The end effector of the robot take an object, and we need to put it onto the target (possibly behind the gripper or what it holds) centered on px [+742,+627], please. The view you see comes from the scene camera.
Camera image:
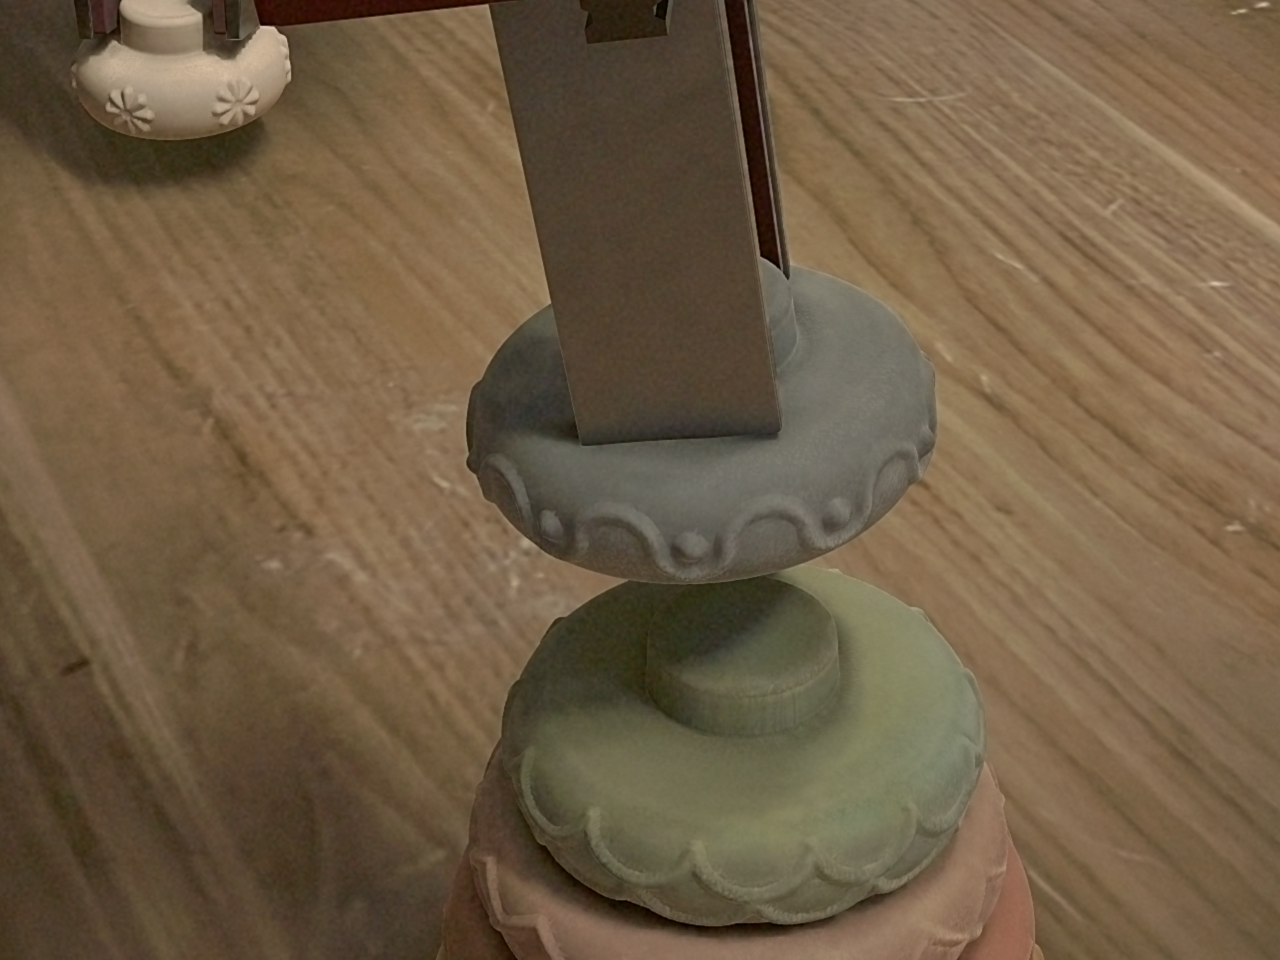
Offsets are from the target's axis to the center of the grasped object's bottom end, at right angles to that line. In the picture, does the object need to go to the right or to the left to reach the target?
It needs to go to the right.
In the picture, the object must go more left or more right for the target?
More right
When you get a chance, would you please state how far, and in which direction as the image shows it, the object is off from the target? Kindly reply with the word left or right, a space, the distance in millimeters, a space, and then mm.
left 4.4 mm
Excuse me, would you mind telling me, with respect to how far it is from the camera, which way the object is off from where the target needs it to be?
Too far from the camera
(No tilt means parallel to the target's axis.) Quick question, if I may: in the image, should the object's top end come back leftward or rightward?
It should come back 4° rightward.
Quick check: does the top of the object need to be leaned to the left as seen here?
No.
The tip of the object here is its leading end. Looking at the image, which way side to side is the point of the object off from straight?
Right
